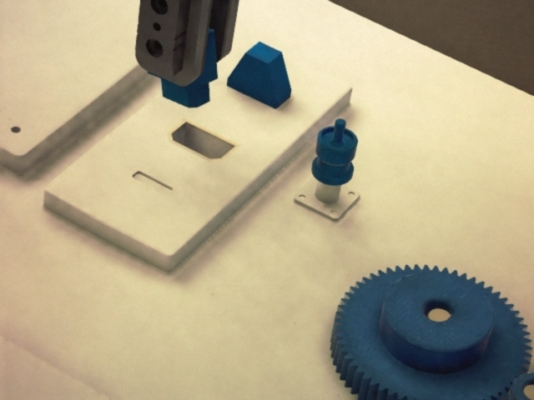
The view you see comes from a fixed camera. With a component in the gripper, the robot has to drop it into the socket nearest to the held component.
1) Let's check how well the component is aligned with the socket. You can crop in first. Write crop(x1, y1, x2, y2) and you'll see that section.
crop(80, 10, 280, 210)
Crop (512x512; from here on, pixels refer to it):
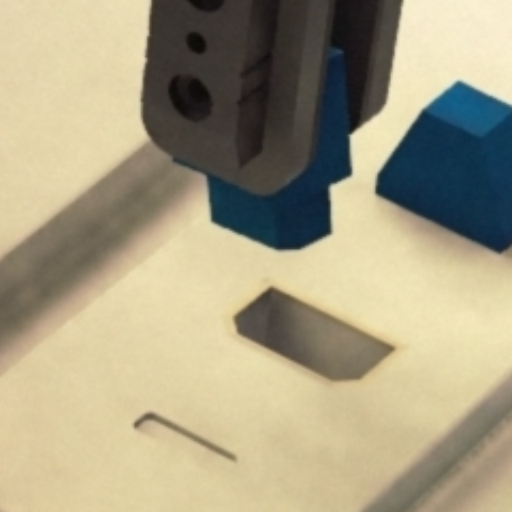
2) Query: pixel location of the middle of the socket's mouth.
[310, 336]
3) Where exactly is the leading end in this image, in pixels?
[266, 226]
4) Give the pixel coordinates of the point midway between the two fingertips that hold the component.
[268, 83]
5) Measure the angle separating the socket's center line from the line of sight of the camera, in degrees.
51
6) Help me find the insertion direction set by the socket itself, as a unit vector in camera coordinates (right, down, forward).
[-0.12, 0.75, 0.65]
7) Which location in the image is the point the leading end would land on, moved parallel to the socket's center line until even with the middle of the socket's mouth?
[252, 345]
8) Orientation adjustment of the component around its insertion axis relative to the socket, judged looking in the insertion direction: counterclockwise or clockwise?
counterclockwise
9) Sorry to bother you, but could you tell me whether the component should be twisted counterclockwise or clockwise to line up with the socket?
Counterclockwise
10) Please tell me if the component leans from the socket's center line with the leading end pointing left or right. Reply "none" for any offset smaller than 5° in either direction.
right
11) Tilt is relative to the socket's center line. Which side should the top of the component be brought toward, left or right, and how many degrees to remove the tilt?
Right, 10°
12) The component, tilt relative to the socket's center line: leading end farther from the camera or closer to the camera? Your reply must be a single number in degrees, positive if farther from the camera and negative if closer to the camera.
-10
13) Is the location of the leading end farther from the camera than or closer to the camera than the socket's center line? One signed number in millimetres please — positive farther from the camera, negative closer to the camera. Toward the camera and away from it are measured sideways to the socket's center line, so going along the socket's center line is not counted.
-3.3
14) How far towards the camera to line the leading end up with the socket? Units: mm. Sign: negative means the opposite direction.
-3.3
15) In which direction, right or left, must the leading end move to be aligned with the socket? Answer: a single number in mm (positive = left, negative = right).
-7.4
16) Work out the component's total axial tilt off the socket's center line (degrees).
14
